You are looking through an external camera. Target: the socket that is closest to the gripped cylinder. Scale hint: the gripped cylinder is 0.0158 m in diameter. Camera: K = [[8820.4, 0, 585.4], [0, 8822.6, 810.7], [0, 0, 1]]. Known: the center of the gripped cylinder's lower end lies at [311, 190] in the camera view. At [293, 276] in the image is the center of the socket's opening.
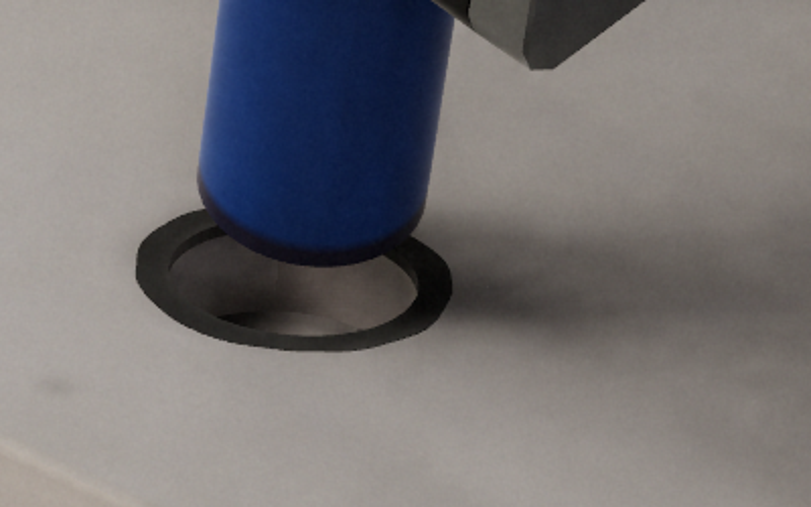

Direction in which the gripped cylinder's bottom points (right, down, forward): [-0.12, 0.66, 0.74]
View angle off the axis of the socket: 62 degrees
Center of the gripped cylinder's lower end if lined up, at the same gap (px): [300, 203]
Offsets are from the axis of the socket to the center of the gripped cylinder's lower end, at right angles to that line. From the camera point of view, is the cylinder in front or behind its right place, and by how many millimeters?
Behind, 2.2 mm
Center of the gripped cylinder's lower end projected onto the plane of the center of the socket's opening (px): [304, 262]
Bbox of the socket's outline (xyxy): [168, 218, 418, 335]
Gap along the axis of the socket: 5.6 mm
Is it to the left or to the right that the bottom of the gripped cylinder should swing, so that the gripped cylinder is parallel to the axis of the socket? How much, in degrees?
Right, 2 degrees
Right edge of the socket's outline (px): [419, 287]
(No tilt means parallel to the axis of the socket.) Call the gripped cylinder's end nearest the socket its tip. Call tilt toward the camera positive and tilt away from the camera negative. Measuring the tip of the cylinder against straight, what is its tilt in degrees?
-17°
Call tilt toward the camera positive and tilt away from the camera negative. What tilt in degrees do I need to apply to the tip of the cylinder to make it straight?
+17°
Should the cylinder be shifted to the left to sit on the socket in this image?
Yes
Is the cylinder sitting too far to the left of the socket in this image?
No
